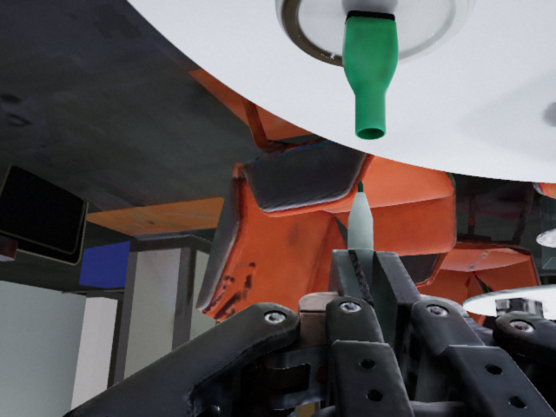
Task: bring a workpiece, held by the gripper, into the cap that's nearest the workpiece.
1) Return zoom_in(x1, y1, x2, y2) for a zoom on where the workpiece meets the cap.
zoom_in(270, 120, 430, 280)
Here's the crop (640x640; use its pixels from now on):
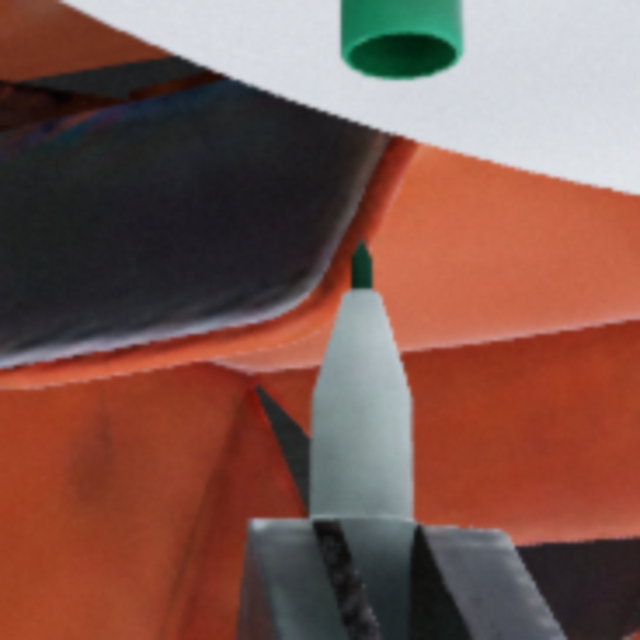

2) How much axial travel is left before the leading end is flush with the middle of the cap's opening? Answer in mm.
16.8 mm

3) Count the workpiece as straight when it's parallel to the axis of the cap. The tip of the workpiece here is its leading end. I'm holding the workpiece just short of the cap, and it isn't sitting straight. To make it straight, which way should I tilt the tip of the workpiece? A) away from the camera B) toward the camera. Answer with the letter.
A

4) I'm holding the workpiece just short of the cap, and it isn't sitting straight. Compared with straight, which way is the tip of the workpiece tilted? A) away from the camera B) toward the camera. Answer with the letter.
B

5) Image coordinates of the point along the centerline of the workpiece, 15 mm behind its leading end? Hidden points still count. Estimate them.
[361, 408]

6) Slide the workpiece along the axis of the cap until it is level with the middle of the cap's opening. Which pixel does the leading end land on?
[361, 56]

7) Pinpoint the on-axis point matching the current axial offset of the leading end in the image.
[403, 236]

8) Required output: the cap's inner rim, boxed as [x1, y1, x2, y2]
[348, 32, 456, 78]

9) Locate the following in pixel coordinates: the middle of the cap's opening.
[402, 56]

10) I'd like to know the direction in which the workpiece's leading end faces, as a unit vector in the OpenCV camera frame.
[0.04, -0.98, 0.21]

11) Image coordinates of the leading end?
[361, 236]

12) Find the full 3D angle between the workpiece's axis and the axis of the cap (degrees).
5
